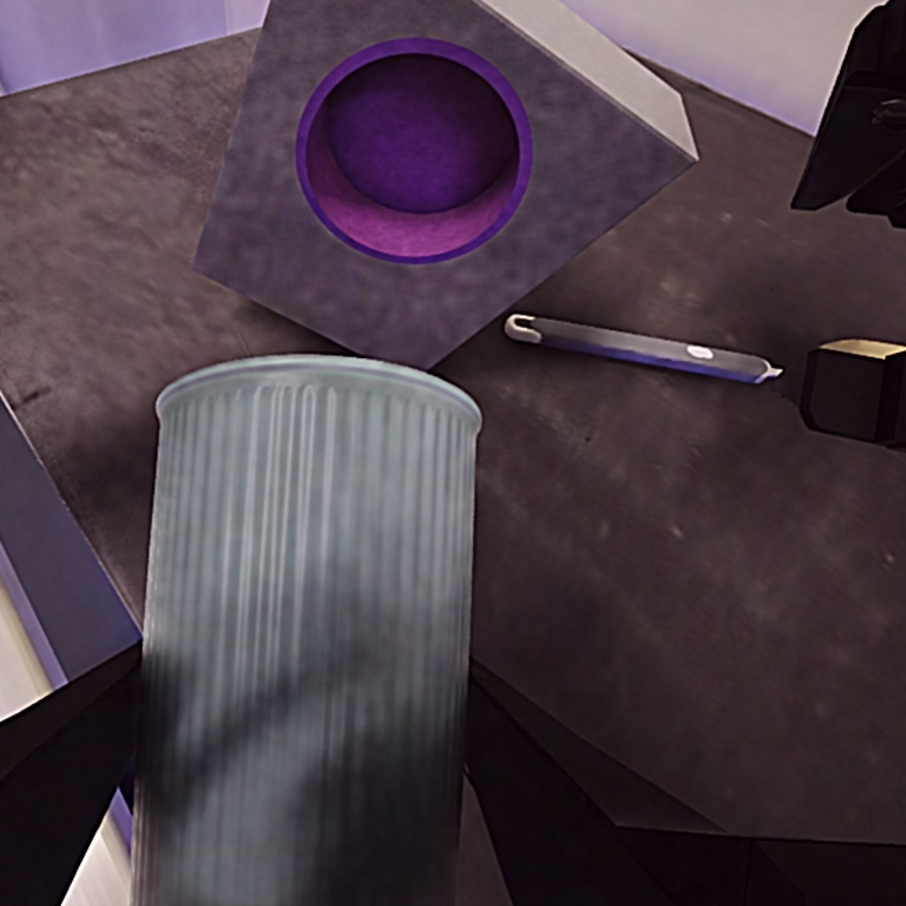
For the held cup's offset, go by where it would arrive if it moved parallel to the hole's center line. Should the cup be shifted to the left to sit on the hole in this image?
No

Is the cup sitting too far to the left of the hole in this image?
Yes

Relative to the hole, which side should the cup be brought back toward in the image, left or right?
Right

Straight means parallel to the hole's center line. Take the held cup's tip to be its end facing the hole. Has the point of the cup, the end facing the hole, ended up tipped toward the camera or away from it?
Toward the camera

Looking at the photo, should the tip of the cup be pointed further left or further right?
It should be pointed further right.
